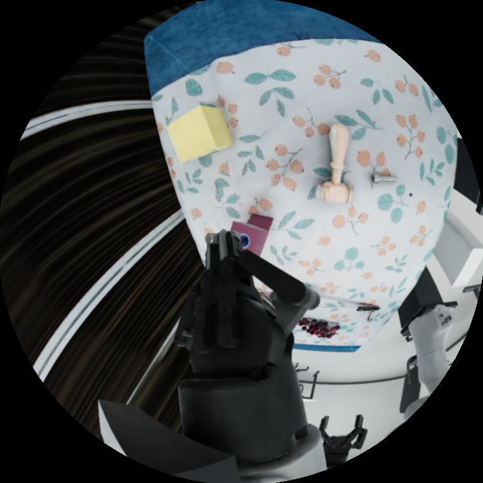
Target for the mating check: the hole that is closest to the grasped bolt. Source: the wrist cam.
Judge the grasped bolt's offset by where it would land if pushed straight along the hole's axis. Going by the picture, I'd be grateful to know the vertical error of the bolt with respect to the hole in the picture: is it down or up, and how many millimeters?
Up, 5.0 mm

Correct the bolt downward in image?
Yes

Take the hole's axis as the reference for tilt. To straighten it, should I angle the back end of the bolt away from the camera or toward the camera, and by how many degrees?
Toward the camera, 5 degrees

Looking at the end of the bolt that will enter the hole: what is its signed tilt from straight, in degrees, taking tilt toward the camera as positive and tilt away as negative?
5°

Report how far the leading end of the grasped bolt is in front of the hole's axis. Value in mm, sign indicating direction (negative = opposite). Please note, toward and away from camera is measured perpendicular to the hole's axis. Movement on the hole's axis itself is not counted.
9.1

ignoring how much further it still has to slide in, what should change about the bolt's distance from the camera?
make it farther

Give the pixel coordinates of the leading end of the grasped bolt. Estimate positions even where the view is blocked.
(235, 237)

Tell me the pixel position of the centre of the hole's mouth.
(243, 241)

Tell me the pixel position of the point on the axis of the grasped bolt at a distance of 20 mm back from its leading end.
(226, 238)

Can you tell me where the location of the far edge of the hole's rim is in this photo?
(237, 241)

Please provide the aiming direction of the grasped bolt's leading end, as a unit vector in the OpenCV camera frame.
[0.48, -0.03, 0.88]

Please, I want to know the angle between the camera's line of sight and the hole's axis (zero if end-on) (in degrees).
23

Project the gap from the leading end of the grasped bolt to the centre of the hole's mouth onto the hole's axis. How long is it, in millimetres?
Unclear at this size: probably 24 to 49 mm. A closer look would settle it.

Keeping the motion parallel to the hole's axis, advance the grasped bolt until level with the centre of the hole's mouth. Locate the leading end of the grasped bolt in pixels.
(248, 236)
